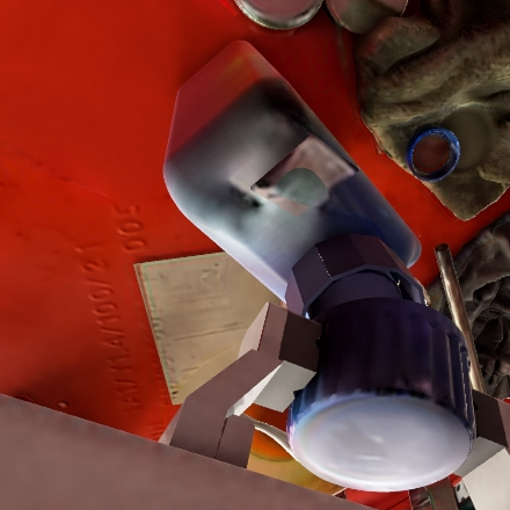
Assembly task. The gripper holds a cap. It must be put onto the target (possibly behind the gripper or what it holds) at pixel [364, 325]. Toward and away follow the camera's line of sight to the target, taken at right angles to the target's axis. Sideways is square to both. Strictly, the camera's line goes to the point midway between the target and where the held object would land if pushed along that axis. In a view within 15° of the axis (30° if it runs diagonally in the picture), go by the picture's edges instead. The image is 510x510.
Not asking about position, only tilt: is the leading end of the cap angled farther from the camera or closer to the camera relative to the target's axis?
closer
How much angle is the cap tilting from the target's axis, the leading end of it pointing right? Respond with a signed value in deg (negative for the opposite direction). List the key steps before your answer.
Leading end at x=381, y=359
20 mm back along its center line: x=381, y=423
If it were straight, that would be at x=407, y=410
The difference has a component of 29.6 px left
At about 4.06 px/mm, that's 29.6 / 4.06 = 7.3 mm
Its tail end leans asin(7.3 / 20) = 21° that way, so its leading end points right
So: 21
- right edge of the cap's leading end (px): x=466, y=342
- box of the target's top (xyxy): [297, 265, 426, 379]
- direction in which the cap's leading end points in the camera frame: [0.02, -0.60, 0.80]
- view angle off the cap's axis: 51 degrees
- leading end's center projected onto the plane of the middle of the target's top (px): x=364, y=324
